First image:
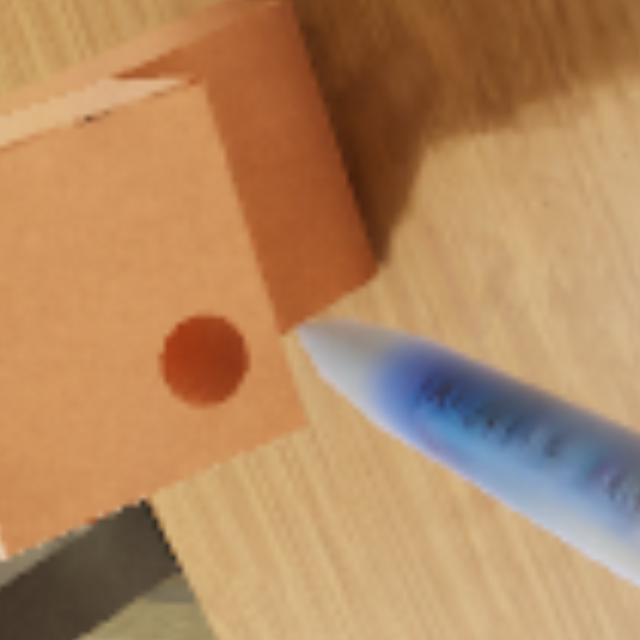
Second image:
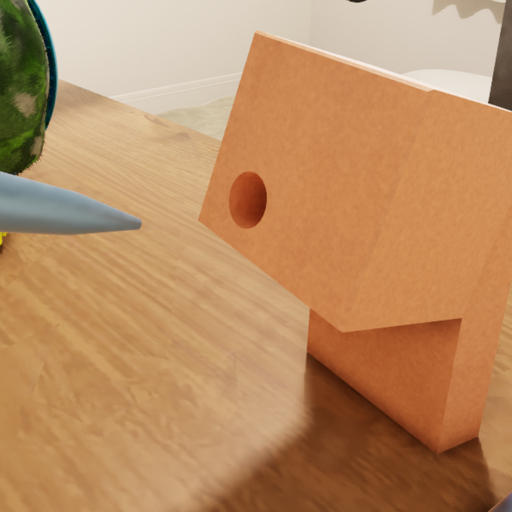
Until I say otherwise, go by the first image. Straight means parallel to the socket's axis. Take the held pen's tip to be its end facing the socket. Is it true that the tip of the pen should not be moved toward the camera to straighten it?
No
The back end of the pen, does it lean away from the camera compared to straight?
No
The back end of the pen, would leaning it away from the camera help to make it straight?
Yes
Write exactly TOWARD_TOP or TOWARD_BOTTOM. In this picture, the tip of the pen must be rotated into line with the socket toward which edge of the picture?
TOWARD_BOTTOM
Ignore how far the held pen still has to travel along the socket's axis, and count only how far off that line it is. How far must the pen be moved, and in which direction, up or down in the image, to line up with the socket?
7.3 mm down
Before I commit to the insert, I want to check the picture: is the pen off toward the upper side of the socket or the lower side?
It's off toward the upper side in the picture.
